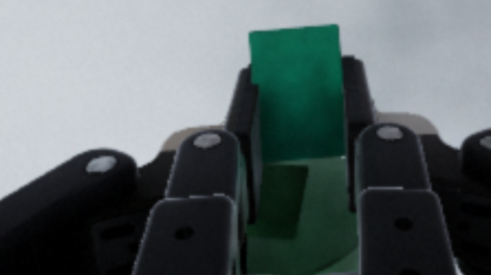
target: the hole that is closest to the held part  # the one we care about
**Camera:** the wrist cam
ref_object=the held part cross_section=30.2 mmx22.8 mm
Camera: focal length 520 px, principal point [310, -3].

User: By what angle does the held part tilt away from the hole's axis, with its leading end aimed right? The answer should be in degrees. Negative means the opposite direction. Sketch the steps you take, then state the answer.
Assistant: Leading end at [305, 146]
30 mm back along its center line: [296, 37]
If it were straight, that would be at [305, 42]
The difference has a component of 7.6 px left
At about 3.7 px/mm, that's 7.6 / 3.7 = 2.1 mm
Its rear end leans asin(2.1 / 30) = 4° that way, so its leading end points right
=> 4

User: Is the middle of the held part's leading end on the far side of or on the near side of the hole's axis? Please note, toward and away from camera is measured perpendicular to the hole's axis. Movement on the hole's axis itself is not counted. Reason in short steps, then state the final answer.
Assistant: Leading end at [305, 146], hole at [255, 195]
Gap along the axis ≈ 11.2 mm
Pushed straight in, it lands at [305, 183]
Its miss has a component of 10.5 px to the far side
Scale that way ≈ 2.09 px/mm
Offset = 10.5 / 2.09 = 5.0 mm
=> Far side

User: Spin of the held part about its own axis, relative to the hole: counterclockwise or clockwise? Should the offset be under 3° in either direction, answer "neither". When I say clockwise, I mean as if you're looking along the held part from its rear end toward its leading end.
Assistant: Counterclockwise

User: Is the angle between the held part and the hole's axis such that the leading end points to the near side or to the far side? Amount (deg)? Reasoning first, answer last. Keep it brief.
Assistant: If it were straight, the held part would be seen about 62° from end-on
It's seen about 78° from end-on
Its rear end leans 78 - 62 = 16° to the far side, so its leading end points to the near side
=> Near side, 16°
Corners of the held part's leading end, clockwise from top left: [269, 139], [344, 132], [350, 156], [258, 164]
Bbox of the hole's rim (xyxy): [189, 161, 309, 239]
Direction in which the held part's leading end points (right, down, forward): [0.09, 0.99, -0.07]
